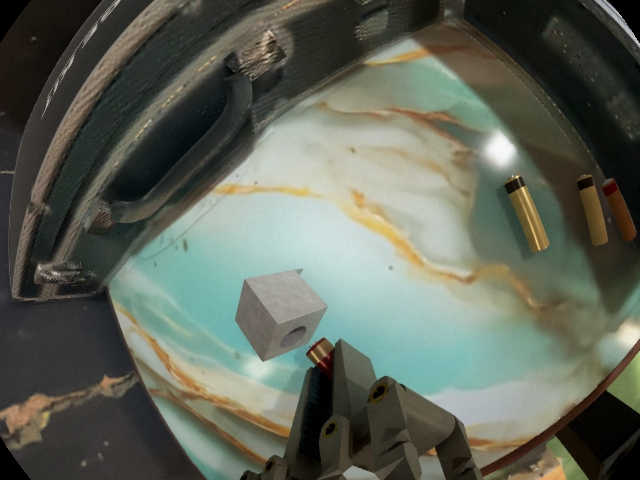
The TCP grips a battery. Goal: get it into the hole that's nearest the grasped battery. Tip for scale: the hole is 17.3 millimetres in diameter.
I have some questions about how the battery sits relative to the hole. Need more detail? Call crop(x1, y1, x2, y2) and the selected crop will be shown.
crop(270, 290, 370, 390)
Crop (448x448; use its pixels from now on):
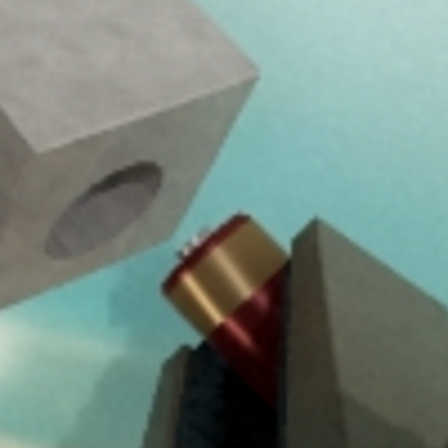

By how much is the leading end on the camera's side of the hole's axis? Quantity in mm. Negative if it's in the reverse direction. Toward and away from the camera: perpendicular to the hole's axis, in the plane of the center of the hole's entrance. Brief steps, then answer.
Leading end at (191, 240), hole at (105, 212)
Gap along the axis ≈ 9.8 mm
Pushed straight in, it lands at (141, 181)
Its miss has a component of 2.0 px closer to the camera
Scale that way ≈ 3.17 px/mm
Offset = 2.0 / 3.17 = 0.6 mm
=> 0.6

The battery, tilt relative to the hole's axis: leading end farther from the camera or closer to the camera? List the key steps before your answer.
If it were straight, the battery would be seen about 71° from end-on
It's seen about 84° from end-on
Its back end leans 84 - 71 = 13° farther from the camera, so its leading end points closer to the camera
=> Closer
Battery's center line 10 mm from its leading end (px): (251, 301)
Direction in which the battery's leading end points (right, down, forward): [-0.69, -0.63, 0.35]
